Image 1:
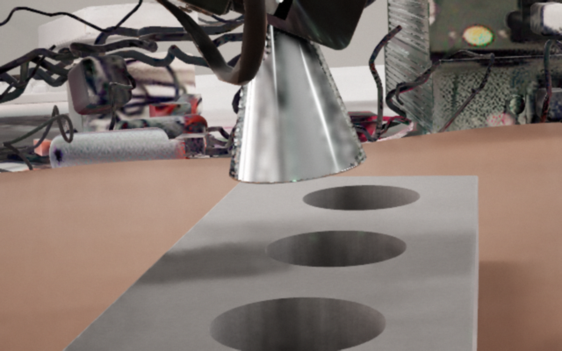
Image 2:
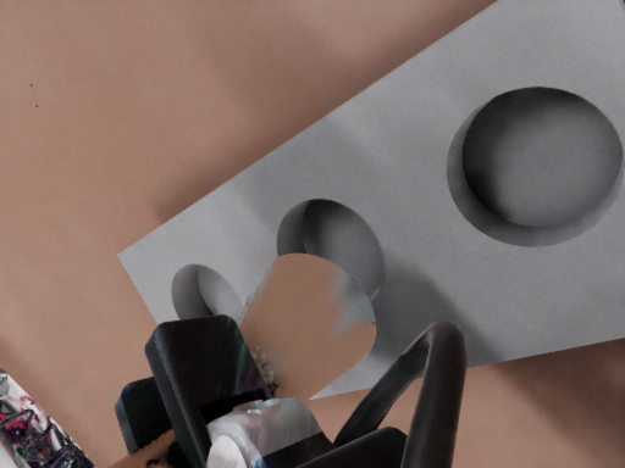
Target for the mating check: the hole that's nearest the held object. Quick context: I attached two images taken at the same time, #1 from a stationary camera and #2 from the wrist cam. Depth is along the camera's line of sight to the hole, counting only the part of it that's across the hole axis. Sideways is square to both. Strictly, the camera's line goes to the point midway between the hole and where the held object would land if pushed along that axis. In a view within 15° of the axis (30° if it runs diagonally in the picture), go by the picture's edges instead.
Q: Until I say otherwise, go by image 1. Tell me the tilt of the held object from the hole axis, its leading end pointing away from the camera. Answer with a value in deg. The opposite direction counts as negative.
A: +2
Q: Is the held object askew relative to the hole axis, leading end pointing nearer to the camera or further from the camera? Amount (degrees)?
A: 2 degrees further
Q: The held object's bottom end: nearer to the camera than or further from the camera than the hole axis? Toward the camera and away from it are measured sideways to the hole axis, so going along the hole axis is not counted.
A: Nearer
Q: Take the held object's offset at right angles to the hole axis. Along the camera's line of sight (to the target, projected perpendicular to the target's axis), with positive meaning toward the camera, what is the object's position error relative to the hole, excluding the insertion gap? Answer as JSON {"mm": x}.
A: {"mm": 2.5}
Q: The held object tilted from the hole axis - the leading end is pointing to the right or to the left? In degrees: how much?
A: 5 degrees right
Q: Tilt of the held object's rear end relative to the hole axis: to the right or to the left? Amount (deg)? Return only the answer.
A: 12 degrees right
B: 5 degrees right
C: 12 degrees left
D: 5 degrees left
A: D
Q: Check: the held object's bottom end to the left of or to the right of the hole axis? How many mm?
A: 11.2 mm left
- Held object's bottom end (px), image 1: (297, 166)
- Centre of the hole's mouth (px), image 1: (335, 247)
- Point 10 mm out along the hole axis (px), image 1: (334, 217)
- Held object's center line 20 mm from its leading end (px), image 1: (289, 104)
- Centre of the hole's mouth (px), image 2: (327, 257)
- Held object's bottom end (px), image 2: (312, 313)
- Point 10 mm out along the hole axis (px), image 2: (314, 267)
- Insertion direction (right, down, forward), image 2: [0.50, -0.34, 0.80]
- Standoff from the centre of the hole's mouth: 27.7 mm
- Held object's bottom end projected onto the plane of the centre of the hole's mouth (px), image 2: (349, 278)
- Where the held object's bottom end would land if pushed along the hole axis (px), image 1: (301, 250)
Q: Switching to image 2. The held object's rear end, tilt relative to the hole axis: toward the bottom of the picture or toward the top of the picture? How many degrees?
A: 5 degrees down
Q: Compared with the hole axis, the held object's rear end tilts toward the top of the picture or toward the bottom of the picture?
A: Down
